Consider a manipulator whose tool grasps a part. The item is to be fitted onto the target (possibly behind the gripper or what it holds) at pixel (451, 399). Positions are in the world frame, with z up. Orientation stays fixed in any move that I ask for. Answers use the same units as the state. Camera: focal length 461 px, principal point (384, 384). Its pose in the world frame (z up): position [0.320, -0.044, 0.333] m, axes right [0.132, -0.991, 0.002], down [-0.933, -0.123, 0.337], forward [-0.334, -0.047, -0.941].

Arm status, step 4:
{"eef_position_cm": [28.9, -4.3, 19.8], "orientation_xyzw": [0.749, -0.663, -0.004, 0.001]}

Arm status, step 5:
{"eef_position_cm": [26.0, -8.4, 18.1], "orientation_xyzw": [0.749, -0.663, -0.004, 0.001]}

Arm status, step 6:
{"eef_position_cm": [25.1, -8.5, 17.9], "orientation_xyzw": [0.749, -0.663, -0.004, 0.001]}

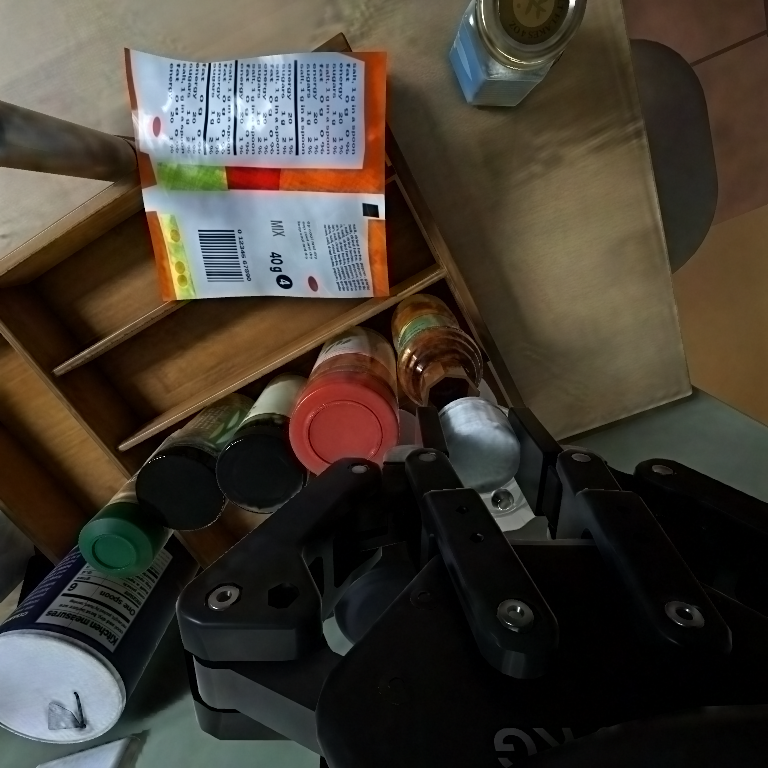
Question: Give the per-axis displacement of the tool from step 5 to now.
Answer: [-0.9, -0.1, -0.2]
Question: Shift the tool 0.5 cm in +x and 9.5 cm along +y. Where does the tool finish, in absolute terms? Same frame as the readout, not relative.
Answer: [25.6, 1.0, 17.9]
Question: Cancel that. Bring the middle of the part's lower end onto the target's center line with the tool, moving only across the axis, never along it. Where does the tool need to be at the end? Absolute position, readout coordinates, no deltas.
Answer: [25.4, -8.1, 17.9]
